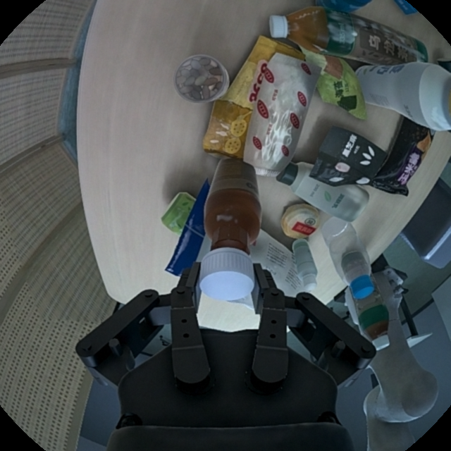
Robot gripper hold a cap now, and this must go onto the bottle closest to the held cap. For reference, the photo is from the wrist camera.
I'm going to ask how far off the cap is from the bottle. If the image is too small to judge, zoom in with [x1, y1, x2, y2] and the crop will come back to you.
[170, 220, 270, 320]
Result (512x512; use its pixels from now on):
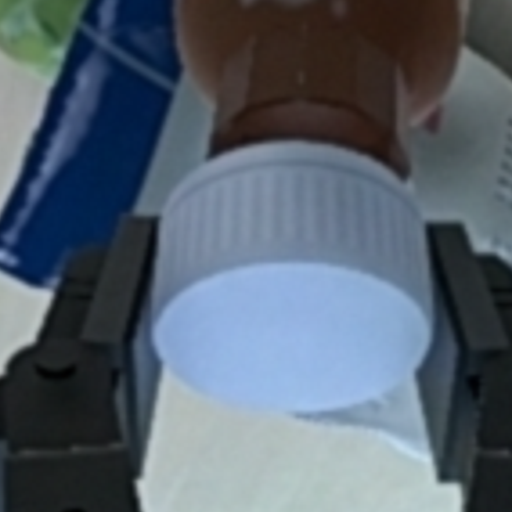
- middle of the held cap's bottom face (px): (291, 228)
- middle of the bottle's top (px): (306, 171)
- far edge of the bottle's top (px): (300, 236)
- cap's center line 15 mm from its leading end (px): (292, 311)
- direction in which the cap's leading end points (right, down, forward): [0.00, -0.62, 0.78]
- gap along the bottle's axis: 14.9 mm
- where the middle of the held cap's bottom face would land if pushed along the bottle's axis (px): (298, 156)
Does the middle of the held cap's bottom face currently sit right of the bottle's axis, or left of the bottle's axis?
left
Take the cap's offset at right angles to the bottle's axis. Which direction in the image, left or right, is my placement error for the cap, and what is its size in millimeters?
Left, 1.5 mm
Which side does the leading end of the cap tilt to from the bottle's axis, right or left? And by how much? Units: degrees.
4° left
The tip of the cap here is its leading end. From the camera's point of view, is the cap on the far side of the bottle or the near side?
The near side
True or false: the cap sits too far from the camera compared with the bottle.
False
